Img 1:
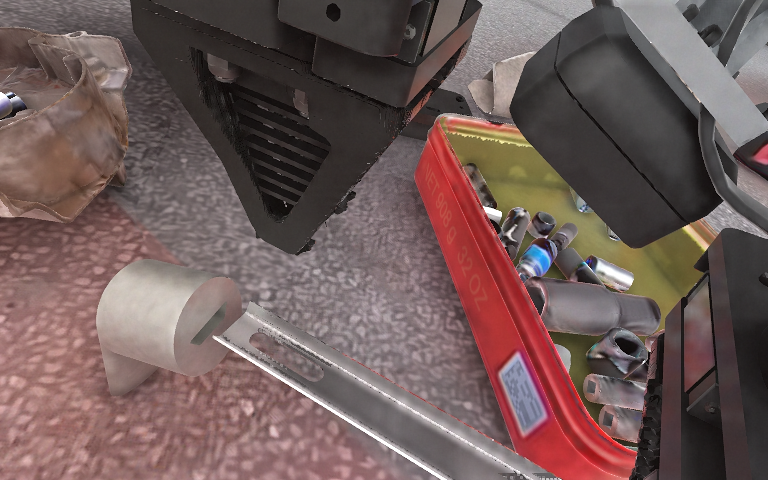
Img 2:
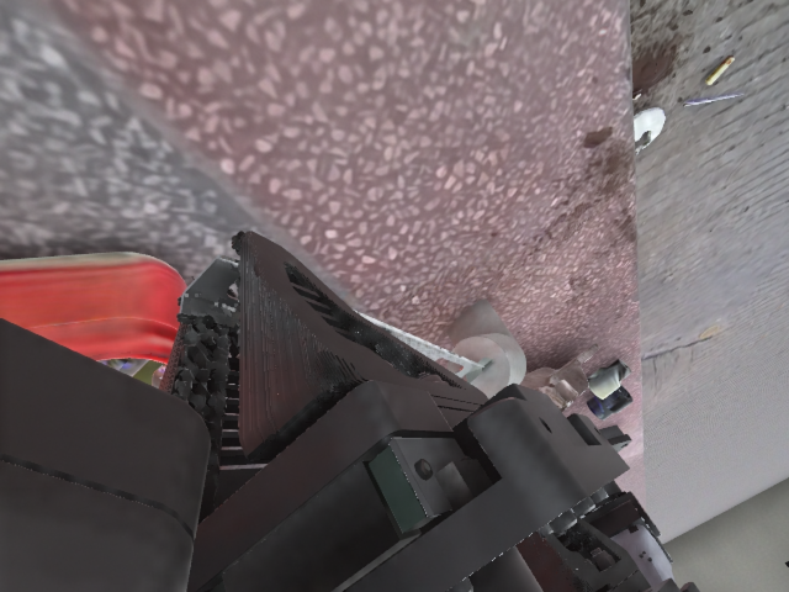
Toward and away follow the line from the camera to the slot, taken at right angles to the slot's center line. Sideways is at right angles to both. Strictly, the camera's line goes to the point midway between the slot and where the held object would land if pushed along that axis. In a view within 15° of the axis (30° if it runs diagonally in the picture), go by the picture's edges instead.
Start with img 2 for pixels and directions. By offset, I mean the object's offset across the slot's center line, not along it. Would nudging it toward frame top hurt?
No
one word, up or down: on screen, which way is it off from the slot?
down
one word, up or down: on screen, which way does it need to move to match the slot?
up
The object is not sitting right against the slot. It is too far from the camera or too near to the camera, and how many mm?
Too far from the camera, by 4.1 mm.
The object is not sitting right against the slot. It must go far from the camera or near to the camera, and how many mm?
Near to the camera, by 4.1 mm.
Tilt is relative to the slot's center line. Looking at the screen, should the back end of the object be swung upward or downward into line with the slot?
downward
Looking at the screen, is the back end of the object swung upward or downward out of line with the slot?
upward
